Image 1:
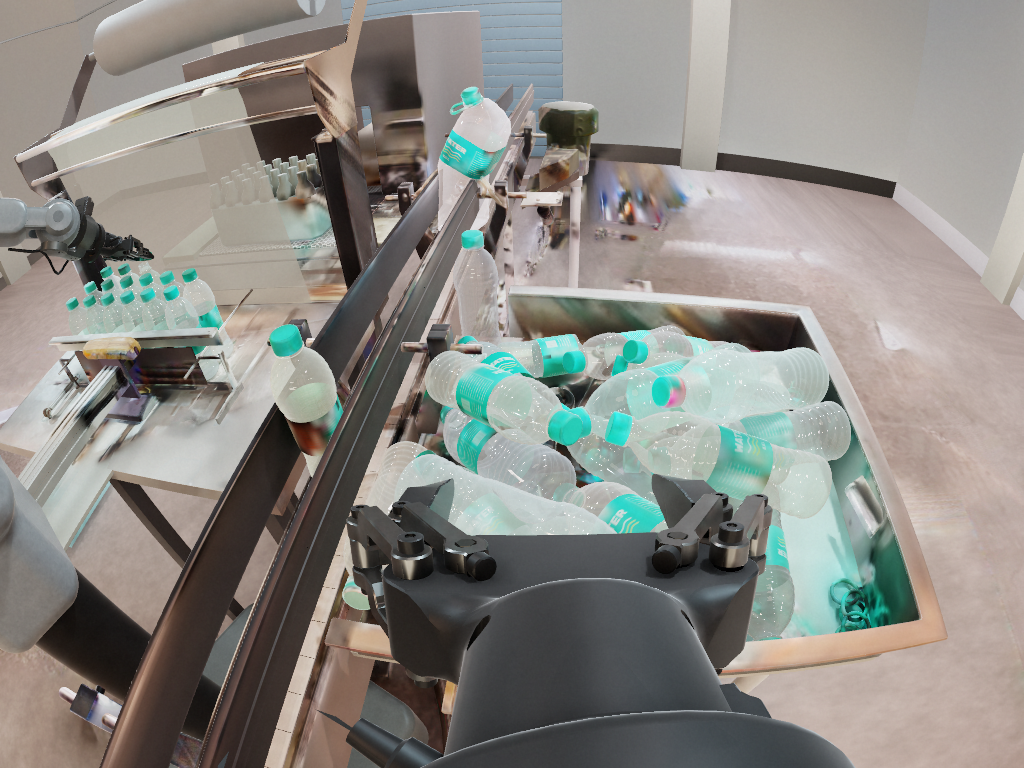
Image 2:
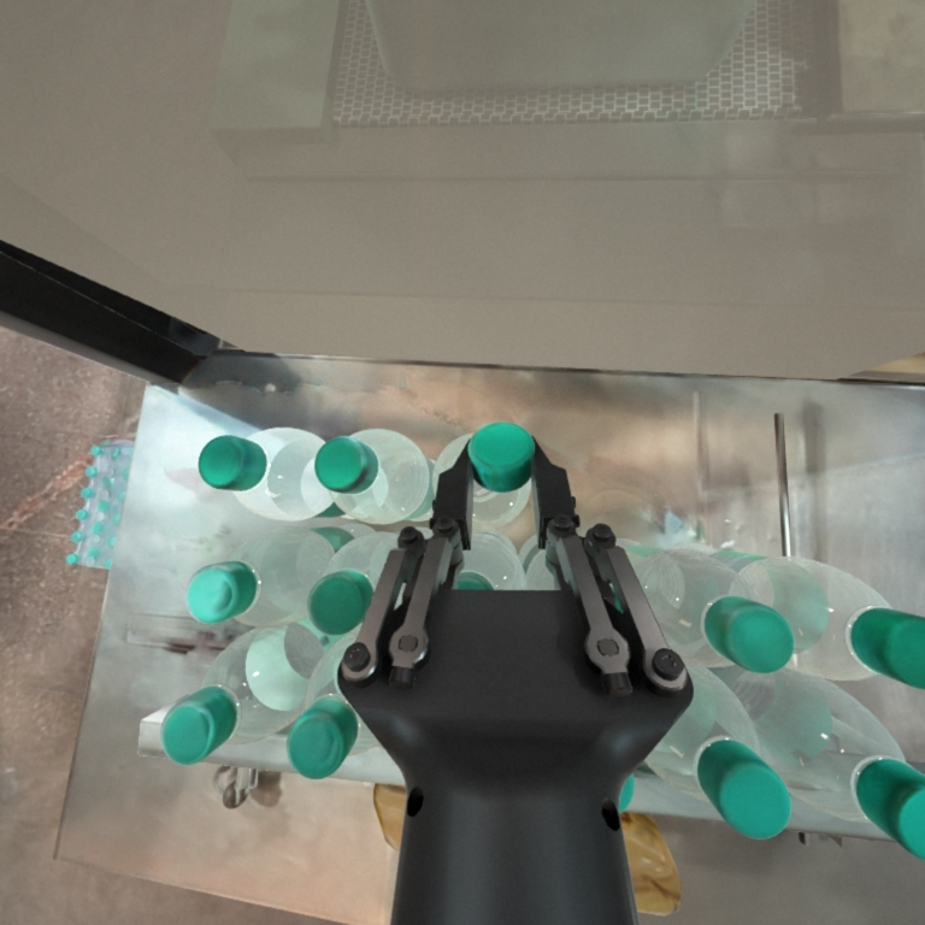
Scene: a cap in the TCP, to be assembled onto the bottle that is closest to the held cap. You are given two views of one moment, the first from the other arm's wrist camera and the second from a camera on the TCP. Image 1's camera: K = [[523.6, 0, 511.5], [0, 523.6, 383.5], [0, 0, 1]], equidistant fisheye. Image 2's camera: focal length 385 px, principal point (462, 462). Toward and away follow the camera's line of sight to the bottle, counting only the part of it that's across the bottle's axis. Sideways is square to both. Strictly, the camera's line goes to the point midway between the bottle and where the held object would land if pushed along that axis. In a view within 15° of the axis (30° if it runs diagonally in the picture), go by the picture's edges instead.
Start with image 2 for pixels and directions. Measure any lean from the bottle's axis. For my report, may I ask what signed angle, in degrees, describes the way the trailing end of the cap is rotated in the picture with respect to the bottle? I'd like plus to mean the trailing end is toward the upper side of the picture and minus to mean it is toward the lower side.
+30°
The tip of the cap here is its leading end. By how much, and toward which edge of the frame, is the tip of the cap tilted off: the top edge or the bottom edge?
30° toward the bottom edge
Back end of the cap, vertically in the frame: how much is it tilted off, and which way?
30°, up
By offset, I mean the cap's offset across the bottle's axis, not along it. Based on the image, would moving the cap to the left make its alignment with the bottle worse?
No
